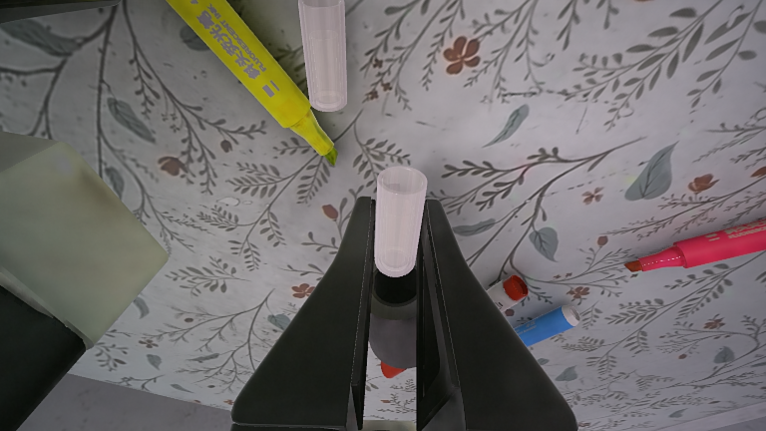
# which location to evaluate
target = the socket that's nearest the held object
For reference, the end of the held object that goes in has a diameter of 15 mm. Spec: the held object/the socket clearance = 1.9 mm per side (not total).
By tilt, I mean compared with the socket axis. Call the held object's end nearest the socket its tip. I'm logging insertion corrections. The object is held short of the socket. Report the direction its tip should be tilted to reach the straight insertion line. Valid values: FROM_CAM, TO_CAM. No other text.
FROM_CAM
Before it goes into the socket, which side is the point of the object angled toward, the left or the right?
It's angled toward the left.
